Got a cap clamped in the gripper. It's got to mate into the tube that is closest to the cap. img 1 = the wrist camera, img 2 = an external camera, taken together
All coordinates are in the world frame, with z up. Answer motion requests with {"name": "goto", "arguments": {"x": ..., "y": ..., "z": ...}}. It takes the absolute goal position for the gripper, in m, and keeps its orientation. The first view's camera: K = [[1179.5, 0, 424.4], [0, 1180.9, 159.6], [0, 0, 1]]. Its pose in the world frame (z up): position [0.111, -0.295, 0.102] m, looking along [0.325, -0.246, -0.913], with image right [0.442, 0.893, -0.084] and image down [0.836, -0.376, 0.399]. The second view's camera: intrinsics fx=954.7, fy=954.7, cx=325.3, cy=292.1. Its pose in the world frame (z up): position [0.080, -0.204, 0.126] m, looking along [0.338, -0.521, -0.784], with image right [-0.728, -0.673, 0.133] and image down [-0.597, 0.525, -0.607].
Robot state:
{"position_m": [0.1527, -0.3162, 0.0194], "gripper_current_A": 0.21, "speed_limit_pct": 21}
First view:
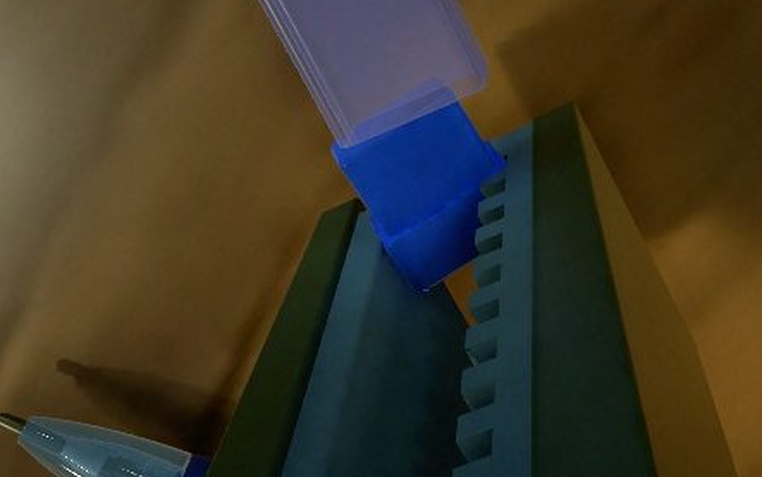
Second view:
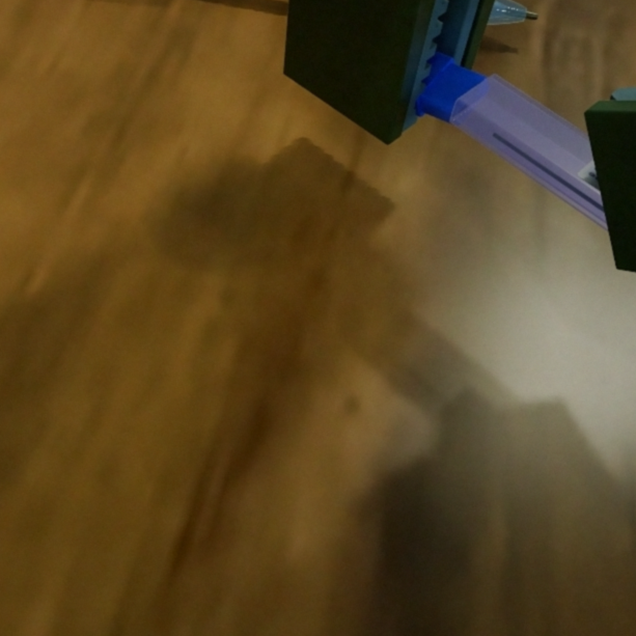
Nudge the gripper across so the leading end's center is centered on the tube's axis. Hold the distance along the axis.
{"name": "goto", "arguments": {"x": 0.1527, "y": -0.3133, "z": 0.0226}}
